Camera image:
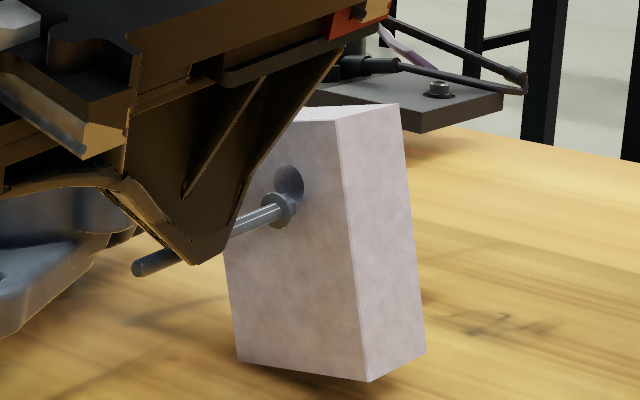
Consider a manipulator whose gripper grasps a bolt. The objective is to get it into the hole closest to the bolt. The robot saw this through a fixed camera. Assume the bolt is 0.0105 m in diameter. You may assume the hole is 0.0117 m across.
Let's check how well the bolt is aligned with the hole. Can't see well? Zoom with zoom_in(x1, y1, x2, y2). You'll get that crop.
zoom_in(210, 140, 350, 280)
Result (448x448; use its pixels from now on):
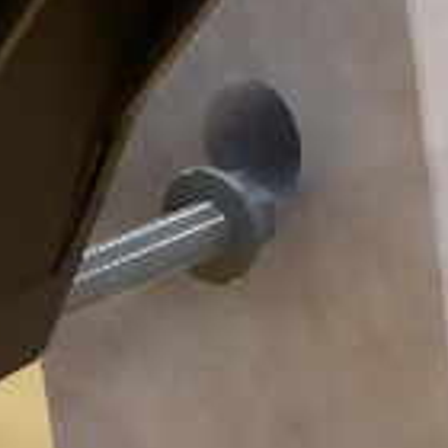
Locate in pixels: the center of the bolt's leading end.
(250, 209)
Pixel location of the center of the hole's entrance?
(251, 141)
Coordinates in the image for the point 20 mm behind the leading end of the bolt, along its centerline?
(103, 272)
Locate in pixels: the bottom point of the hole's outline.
(271, 205)
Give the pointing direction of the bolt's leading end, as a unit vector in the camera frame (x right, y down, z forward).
[0.60, -0.26, 0.76]
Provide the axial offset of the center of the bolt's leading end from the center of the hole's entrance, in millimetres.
2.9 mm
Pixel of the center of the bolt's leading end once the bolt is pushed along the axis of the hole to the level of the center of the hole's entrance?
(272, 202)
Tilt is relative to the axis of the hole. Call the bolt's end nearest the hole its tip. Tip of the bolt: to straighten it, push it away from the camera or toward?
Toward
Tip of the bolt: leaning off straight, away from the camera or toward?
Away
